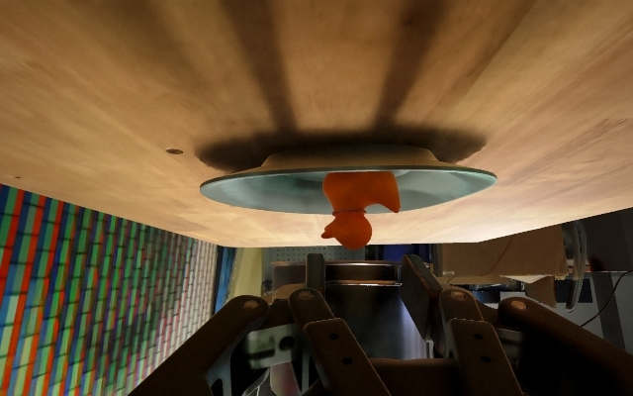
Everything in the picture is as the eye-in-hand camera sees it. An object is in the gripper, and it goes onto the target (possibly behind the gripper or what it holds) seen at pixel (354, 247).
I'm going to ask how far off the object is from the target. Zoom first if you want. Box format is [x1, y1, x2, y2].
[210, 100, 480, 370]
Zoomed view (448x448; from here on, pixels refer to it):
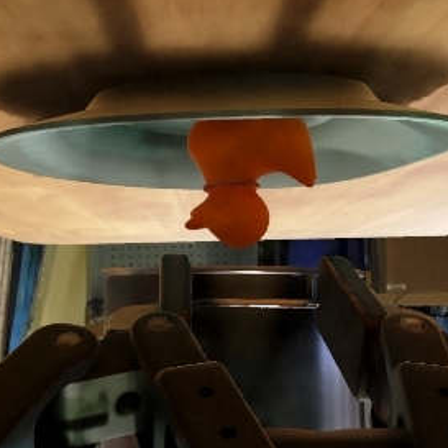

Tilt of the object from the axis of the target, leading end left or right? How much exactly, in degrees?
right, 1.3 deg

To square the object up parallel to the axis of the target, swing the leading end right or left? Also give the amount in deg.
left, 1.3 deg

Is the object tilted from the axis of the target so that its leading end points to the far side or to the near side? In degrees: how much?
far side, 0.4 deg

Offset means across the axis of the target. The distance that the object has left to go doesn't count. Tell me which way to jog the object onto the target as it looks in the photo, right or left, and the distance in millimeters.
Right, 4.3 millimeters

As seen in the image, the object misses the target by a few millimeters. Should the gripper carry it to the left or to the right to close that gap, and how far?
To the right, 4.3 mm
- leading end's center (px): (229, 270)
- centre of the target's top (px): (239, 245)
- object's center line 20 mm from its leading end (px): (229, 326)
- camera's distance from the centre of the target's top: 22.5 cm
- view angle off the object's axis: 87.8 deg
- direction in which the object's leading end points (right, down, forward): [0.00, -0.98, 0.22]
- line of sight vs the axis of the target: 85.7 deg
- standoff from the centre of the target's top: 9.6 mm
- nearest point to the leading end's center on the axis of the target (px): (240, 270)
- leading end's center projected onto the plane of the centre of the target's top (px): (228, 244)
